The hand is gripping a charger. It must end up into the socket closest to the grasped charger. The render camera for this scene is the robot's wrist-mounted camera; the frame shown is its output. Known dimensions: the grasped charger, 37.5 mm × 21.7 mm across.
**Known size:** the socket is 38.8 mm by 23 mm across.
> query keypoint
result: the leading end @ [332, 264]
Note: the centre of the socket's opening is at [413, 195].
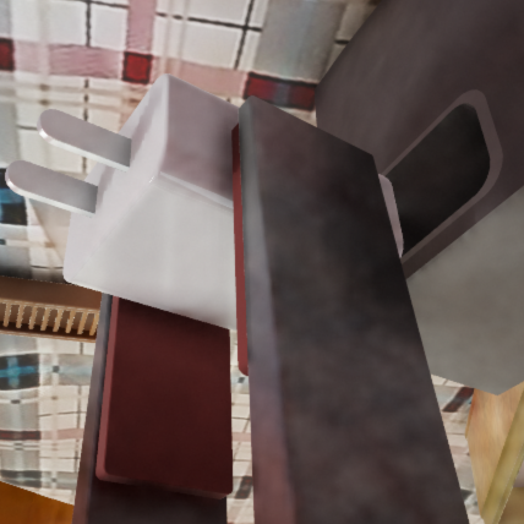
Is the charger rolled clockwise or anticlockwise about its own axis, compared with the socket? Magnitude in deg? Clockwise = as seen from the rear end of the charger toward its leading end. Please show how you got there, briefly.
Across its leading end, its midline runs from [326, 219] to [338, 313]
Matched to the socket, that would run from [326, 220] to [339, 312]
So it's rolled about 1° clockwise
=> Clockwise, 1 degree
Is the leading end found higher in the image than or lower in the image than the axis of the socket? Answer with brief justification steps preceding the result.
Leading end at [332, 264], socket at [413, 195]
Gap along the axis ≈ 11.8 mm
Pushed straight in, it lands at [381, 282]
Its miss has a component of 92.7 px toward the bottom of the picture
Scale that way ≈ 5.04 px/mm
Offset = 92.7 / 5.04 = 18.4 mm
=> Lower
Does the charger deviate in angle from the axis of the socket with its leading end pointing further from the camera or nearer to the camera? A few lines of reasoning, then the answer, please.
If it were straight, the charger would be seen about 61° from end-on
It's seen about 55° from end-on
Its rear end leans 61 - 55 = 6° nearer to the camera, so its leading end points further from the camera
=> Further
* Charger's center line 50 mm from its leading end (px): [86, 171]
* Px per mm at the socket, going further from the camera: 2.8
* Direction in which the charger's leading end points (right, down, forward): [0.82, 0.31, 0.49]
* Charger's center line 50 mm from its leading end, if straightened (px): [80, 170]
